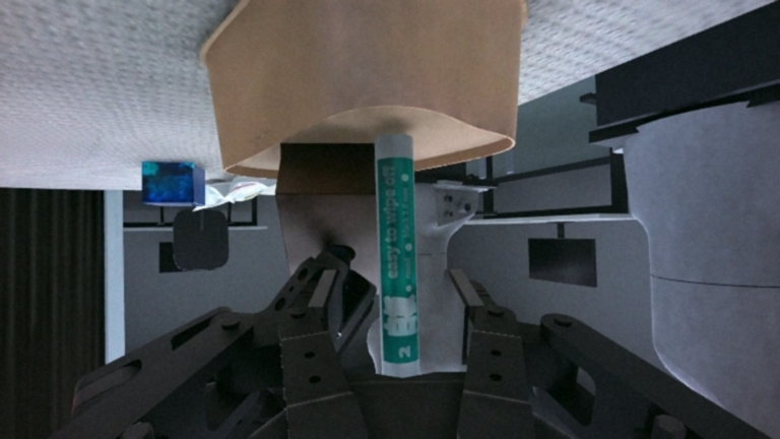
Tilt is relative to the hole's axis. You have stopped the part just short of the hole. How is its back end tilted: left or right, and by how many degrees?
Left, 6°
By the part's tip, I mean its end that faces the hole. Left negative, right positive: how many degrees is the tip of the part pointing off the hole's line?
6°
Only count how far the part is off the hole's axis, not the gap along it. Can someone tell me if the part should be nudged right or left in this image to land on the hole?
It should be nudged right.
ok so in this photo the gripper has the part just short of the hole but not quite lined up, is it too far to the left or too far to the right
too far to the left
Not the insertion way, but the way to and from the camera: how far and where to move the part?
1.6 mm farther from the camera
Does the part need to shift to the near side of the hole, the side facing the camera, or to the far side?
far
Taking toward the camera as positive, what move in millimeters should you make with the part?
-1.6 mm
